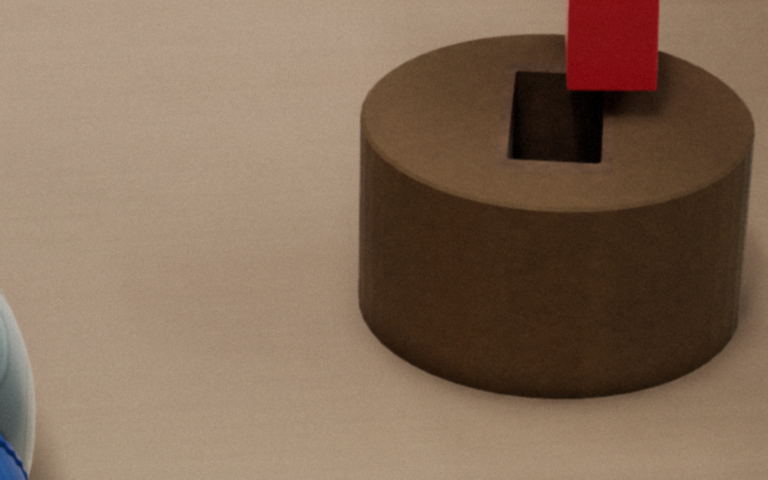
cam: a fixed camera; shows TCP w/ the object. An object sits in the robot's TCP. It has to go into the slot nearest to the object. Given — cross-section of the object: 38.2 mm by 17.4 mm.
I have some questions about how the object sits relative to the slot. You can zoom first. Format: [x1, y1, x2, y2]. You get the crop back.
[440, 0, 760, 320]
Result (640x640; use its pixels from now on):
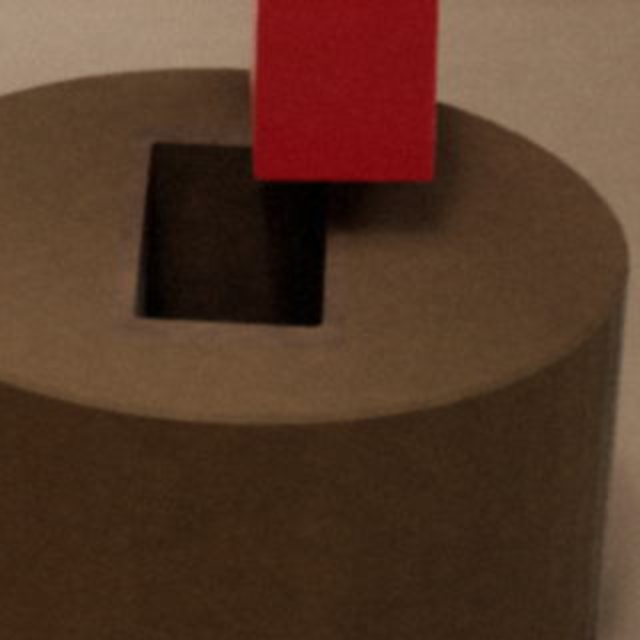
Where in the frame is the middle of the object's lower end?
(338, 122)
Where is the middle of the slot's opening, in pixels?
(234, 232)
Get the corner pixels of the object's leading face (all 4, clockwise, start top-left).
(248, 64), (418, 65), (434, 183), (254, 181)
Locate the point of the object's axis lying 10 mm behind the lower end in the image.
(340, 26)
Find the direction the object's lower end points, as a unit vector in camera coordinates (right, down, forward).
[0.00, 0.93, 0.36]
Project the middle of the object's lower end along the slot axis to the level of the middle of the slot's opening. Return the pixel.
(336, 159)
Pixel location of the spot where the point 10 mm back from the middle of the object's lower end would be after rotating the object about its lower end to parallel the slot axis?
(343, 30)
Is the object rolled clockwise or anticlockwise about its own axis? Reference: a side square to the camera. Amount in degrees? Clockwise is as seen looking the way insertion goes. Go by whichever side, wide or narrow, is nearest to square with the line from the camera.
anticlockwise, 2°
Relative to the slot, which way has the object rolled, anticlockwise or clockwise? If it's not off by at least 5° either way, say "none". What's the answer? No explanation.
none
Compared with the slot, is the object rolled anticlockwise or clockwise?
anticlockwise
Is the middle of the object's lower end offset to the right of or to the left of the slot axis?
right
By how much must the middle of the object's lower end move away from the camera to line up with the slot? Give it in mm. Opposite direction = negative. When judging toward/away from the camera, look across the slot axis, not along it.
-17
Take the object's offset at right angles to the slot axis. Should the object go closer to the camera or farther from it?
Closer
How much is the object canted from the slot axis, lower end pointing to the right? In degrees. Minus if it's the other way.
2
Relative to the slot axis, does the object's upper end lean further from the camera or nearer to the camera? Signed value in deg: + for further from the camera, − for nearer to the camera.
8
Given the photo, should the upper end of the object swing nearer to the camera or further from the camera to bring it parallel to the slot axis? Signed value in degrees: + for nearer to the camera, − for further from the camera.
8
